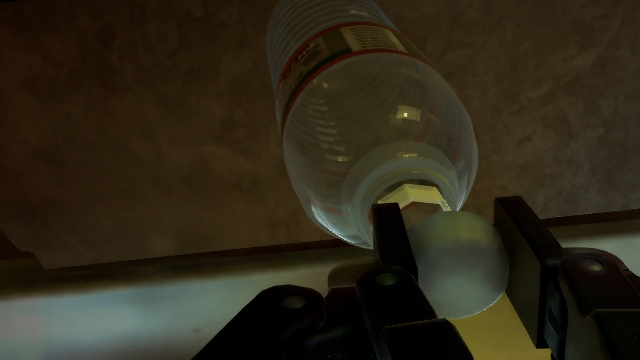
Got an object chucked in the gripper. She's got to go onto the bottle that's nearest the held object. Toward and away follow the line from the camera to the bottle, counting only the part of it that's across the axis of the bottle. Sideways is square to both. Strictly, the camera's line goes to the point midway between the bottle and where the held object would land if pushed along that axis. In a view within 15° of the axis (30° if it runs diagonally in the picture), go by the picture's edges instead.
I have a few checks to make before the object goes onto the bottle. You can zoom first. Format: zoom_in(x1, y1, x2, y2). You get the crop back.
zoom_in(310, 110, 540, 340)
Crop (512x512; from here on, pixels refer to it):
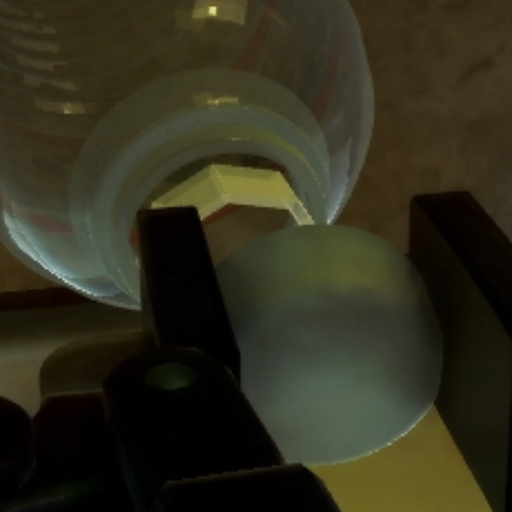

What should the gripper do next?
Swing the object's tail end 7° right, pivoting on its leading end. Move the object 4.5 mm left and 3.1 mm to the near side. Then slide it straight on.

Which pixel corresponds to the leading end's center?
(307, 321)

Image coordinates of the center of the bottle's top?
(239, 270)

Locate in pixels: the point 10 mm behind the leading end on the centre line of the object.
(322, 376)

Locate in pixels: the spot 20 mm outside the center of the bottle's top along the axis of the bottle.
(286, 368)

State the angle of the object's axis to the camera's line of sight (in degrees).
39

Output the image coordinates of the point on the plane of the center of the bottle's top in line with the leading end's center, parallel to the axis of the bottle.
(281, 273)
